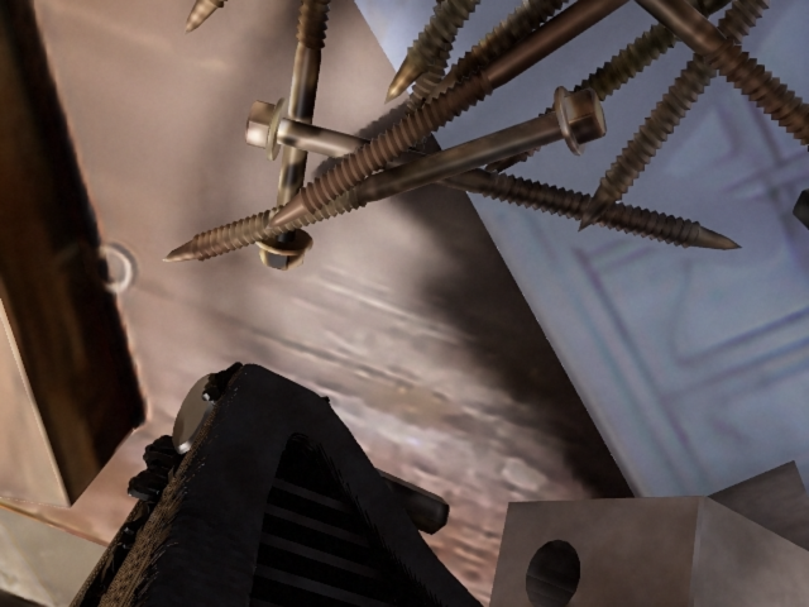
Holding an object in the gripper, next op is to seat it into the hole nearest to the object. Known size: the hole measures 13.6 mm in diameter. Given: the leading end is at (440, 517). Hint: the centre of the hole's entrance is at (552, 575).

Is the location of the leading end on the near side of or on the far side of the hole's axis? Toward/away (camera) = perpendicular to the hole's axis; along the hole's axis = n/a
Near side
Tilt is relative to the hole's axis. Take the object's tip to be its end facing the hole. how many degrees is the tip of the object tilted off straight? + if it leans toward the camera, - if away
+2°
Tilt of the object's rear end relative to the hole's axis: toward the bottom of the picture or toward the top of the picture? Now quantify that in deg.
1° up
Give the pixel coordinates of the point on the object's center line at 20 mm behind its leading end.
(343, 475)
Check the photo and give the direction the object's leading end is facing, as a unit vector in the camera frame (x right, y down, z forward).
[0.77, 0.43, 0.46]
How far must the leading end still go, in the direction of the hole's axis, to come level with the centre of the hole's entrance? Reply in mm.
30.2 mm
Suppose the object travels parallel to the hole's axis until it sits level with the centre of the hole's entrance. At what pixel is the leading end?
(561, 568)
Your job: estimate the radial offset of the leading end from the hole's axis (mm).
2.5
